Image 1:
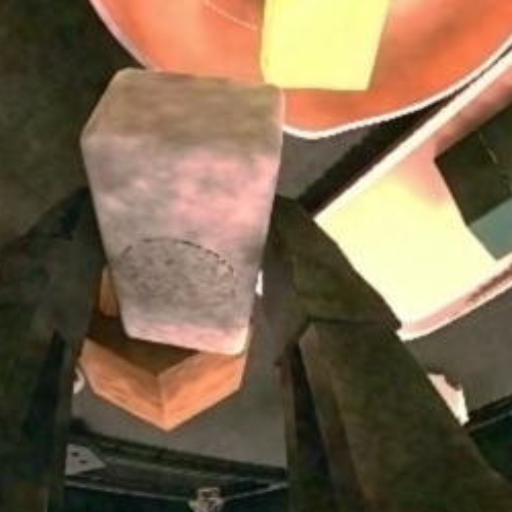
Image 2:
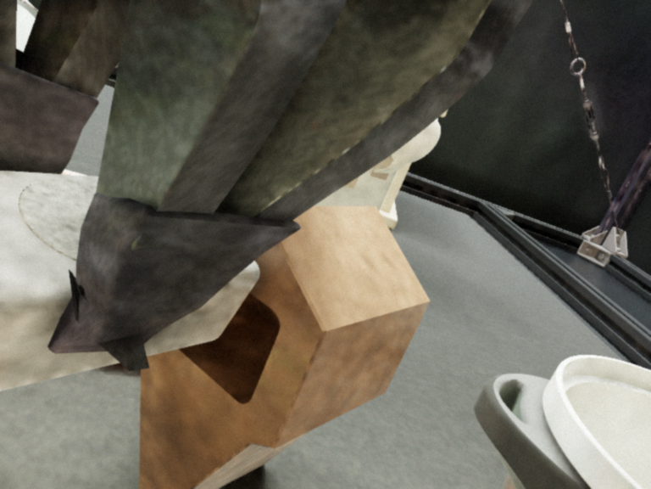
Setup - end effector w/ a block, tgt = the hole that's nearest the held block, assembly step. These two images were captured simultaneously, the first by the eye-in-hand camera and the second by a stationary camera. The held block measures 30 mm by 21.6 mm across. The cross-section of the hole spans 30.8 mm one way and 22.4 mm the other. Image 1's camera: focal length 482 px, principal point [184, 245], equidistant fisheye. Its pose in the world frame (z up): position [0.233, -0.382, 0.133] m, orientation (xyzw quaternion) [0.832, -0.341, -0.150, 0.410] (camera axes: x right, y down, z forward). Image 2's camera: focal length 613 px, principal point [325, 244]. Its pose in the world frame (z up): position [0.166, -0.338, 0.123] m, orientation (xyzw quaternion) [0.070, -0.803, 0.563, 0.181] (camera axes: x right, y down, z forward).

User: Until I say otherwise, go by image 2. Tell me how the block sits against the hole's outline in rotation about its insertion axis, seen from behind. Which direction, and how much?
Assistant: Clockwise, 13.4 degrees
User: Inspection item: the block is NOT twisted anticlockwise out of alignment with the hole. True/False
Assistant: True
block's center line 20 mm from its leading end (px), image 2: [126, 265]
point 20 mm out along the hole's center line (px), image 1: [153, 231]
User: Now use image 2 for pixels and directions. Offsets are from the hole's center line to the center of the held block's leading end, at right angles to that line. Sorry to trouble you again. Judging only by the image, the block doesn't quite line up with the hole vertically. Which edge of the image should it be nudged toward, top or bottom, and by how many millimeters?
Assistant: Bottom, 14.2 mm
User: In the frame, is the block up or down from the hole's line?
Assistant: It's up from the line in the frame.
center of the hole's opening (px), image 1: [157, 279]
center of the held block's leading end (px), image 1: [189, 313]
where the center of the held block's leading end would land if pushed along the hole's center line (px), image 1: [189, 315]
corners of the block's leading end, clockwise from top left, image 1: [144, 271], [251, 289], [240, 359], [124, 338]
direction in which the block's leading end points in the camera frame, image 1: [0.01, 0.61, 0.79]
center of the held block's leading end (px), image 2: [204, 259]
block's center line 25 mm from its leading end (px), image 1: [189, 255]
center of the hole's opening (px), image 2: [215, 324]
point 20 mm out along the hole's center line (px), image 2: [139, 341]
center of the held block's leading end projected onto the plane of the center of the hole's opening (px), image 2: [207, 259]
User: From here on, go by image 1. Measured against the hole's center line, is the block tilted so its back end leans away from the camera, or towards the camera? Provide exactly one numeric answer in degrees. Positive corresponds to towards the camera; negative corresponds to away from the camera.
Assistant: 0.4
